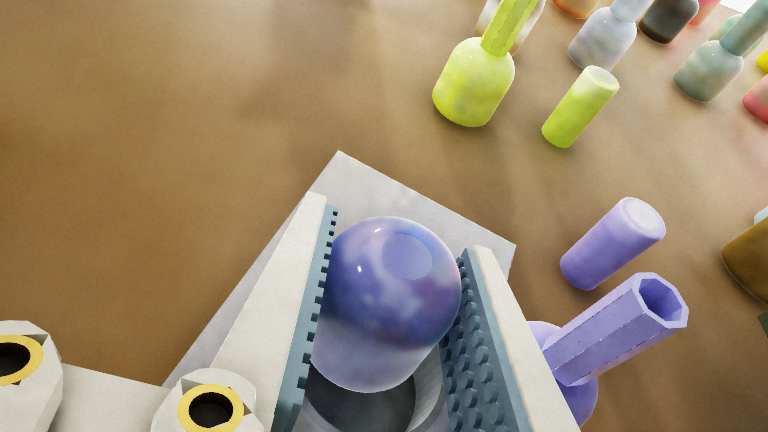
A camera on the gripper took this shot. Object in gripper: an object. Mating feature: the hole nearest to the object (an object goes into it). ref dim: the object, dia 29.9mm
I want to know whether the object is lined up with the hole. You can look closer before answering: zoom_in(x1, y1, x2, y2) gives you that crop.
zoom_in(220, 162, 490, 432)
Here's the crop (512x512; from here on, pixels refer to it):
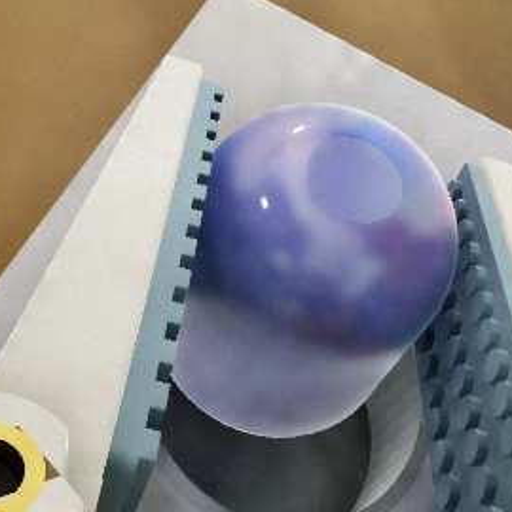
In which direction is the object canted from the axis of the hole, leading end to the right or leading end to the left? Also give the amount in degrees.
Right, 1 degree
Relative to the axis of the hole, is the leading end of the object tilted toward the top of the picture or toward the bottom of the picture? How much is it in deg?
Down, 1 degree
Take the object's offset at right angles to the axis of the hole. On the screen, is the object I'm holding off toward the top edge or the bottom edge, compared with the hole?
top
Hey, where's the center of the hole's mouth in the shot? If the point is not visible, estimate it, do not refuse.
(288, 372)
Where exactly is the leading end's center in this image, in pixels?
(268, 321)
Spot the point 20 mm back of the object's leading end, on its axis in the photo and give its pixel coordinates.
(317, 241)
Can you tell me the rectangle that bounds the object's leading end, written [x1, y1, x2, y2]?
[149, 219, 379, 441]
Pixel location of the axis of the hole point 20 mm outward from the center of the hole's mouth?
(342, 301)
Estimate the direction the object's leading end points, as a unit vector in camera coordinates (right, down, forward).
[-0.30, 0.61, 0.74]
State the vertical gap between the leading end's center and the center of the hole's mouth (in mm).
2.1 mm
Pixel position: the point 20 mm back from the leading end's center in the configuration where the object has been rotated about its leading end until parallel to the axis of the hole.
(319, 243)
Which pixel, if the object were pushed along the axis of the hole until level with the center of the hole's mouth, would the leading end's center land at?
(263, 328)
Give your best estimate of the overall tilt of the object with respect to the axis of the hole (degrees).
1 degree
